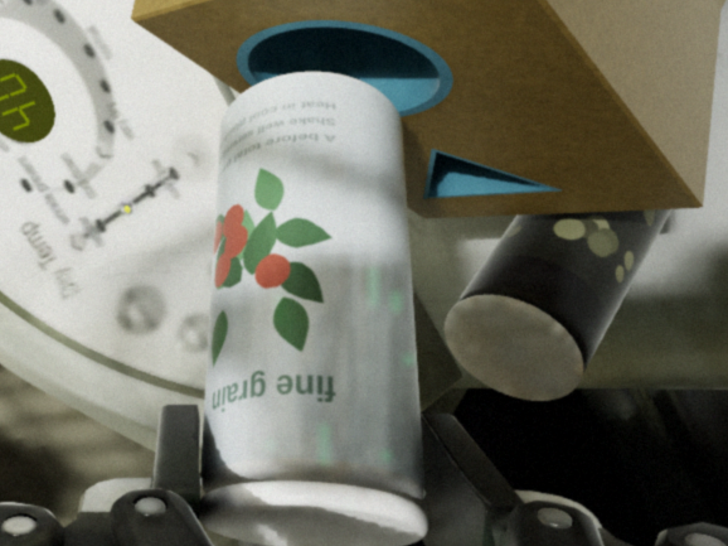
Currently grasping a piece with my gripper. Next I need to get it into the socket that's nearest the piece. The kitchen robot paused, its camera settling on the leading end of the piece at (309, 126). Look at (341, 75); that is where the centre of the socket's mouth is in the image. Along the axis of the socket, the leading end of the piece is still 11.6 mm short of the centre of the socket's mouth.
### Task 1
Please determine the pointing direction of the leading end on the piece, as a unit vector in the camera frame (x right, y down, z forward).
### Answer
[0.09, -0.89, 0.45]
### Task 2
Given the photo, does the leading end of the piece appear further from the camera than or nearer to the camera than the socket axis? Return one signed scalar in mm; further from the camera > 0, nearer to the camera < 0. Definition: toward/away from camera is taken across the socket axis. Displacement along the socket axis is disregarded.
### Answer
4.3
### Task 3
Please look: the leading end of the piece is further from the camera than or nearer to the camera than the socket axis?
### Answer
Further
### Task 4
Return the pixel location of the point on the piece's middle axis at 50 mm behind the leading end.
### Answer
(306, 324)
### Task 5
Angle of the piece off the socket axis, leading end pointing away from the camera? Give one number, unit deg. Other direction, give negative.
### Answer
15.2
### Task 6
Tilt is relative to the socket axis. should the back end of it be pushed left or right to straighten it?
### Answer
left
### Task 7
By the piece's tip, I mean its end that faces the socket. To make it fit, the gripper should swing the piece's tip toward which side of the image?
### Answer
Right
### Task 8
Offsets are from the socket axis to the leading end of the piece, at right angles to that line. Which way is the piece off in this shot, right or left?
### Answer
It's off to the left.
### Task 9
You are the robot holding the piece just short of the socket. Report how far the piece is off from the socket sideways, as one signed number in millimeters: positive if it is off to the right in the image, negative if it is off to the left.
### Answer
-5.1 mm
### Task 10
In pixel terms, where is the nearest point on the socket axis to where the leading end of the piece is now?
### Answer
(333, 122)
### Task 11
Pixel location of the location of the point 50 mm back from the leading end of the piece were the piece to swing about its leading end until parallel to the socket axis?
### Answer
(271, 337)
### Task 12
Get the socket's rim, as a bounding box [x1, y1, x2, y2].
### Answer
[247, 27, 439, 115]
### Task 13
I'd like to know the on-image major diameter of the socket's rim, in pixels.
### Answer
192 px
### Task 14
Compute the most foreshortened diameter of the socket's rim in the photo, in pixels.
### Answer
86 px
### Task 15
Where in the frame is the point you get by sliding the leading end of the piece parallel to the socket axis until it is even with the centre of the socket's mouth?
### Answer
(317, 80)
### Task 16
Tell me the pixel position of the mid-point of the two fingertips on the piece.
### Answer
(302, 445)
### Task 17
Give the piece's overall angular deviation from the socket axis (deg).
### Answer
17.1°
